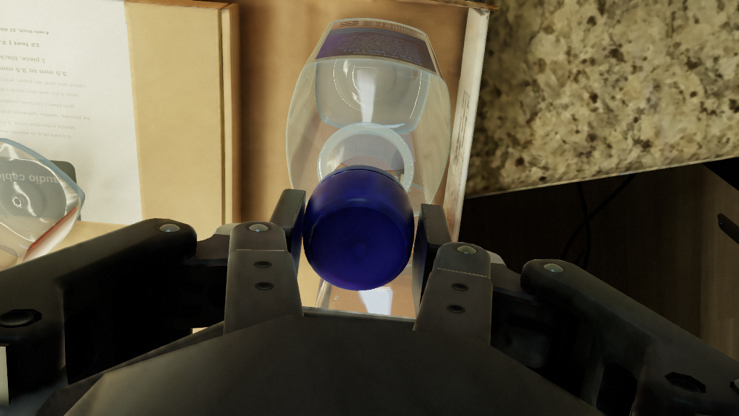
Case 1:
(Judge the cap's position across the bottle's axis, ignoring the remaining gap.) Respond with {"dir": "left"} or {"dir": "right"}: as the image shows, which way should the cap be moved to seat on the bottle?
{"dir": "right"}
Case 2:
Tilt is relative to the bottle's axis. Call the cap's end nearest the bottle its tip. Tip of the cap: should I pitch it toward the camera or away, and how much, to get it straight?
Away, 4.1°
